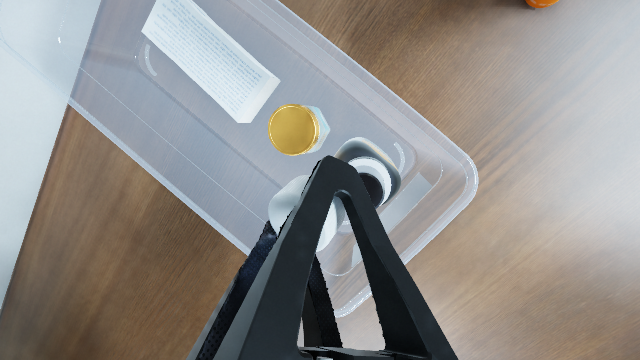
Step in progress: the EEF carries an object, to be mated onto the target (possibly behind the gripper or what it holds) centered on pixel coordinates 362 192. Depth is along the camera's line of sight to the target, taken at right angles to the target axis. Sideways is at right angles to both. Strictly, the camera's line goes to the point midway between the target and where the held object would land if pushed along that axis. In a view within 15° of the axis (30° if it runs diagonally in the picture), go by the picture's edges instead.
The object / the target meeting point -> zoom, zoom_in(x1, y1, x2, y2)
zoom_in(240, 90, 460, 310)
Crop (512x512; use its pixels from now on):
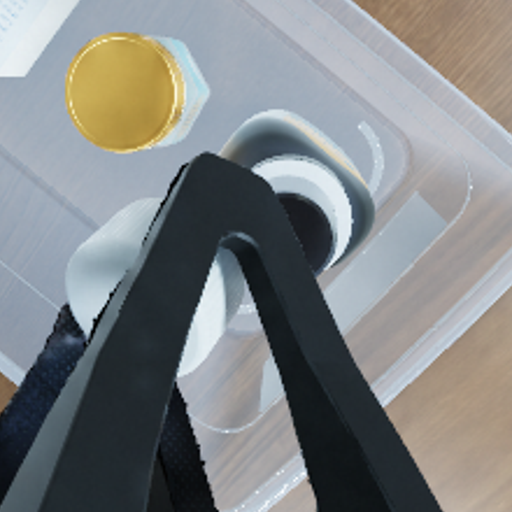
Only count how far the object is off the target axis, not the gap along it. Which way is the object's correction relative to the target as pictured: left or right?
Right
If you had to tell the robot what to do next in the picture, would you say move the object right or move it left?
I'd say move it right.
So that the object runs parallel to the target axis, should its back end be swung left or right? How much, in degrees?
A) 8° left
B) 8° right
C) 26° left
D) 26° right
B
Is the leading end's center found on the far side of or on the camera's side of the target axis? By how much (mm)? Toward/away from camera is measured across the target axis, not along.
10.2 mm to the far side
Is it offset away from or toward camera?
Away
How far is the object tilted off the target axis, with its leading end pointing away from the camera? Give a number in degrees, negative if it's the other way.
-22
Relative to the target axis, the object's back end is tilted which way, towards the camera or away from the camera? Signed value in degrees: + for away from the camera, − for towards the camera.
22
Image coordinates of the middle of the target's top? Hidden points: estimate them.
(284, 237)
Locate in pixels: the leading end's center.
(174, 265)
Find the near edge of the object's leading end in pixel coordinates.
(192, 206)
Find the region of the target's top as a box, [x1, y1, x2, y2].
[234, 188, 336, 285]
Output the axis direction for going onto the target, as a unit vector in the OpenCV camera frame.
[0.21, -0.21, 0.96]
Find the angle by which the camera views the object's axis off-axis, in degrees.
45
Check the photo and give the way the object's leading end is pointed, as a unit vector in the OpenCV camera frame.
[0.46, -0.46, 0.76]
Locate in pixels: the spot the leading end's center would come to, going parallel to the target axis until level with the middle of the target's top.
(191, 242)
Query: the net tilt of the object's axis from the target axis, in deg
23
